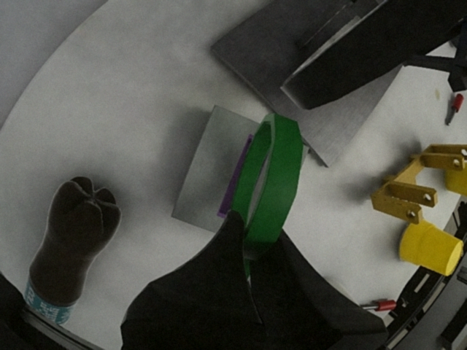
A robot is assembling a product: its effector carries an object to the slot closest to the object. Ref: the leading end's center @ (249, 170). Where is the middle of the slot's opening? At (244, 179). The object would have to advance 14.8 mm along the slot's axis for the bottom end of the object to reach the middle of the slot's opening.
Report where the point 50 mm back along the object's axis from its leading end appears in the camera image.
(261, 194)
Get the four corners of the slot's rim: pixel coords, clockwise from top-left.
(249, 137), (270, 147), (240, 219), (219, 212)
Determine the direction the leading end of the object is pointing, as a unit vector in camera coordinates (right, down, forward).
[-0.04, -0.24, 0.97]
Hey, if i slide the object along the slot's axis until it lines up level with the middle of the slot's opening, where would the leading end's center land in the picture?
(245, 168)
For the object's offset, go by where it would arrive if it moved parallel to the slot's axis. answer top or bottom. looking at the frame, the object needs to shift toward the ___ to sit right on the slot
bottom
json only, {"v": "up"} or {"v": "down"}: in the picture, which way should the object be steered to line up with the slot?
{"v": "down"}
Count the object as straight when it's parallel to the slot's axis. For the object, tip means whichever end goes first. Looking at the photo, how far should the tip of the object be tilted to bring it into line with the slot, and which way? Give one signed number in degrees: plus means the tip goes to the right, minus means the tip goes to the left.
-5°
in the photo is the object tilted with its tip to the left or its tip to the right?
right
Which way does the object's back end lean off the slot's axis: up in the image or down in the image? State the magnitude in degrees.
Down, 8°
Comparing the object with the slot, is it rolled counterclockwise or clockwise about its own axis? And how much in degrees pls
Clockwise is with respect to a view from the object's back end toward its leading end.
Counterclockwise, 5°
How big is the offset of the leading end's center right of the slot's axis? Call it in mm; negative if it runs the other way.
+0.7
